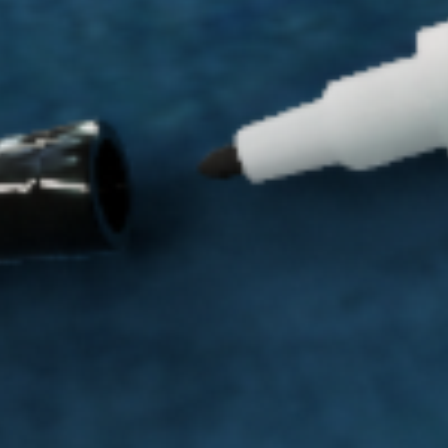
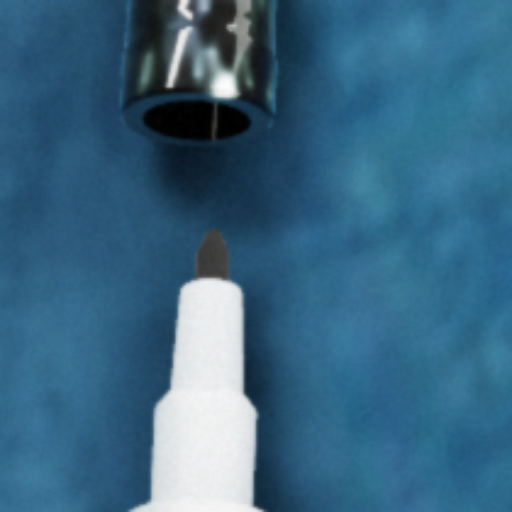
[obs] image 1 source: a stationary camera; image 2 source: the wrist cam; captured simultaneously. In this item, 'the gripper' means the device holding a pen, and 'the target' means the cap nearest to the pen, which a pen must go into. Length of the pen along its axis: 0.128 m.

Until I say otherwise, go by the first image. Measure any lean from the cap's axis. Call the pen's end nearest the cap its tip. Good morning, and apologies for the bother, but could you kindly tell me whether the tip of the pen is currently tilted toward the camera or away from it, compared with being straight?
Away
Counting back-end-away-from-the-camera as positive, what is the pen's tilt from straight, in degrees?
-8.0 degrees
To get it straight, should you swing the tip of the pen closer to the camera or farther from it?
closer
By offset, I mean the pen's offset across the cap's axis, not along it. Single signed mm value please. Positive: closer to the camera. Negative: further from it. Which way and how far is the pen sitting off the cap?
-3.2
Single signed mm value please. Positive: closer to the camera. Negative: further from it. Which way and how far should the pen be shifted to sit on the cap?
3.2
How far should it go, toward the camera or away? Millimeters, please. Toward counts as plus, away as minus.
+3.2 mm
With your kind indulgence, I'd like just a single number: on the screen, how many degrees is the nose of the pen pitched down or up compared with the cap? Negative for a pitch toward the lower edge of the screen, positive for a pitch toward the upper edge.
-8.0°
